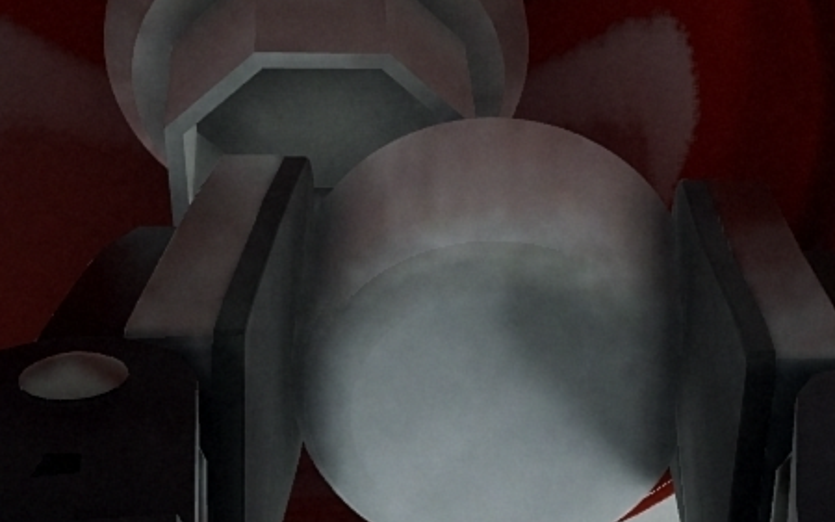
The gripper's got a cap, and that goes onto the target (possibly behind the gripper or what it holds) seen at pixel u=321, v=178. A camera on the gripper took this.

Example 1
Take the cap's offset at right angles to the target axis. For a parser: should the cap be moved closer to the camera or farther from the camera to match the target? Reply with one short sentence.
It should be moved closer to the camera.
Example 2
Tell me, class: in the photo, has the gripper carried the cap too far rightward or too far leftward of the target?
It has carried it too far rightward.
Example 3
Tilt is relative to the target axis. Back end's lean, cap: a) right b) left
b
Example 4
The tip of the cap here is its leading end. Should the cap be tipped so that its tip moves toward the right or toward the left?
Its tip should move toward the left.
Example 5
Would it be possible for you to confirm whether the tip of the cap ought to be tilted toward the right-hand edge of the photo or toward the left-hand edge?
It ought to be tilted toward the left-hand edge.
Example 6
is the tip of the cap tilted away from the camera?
yes
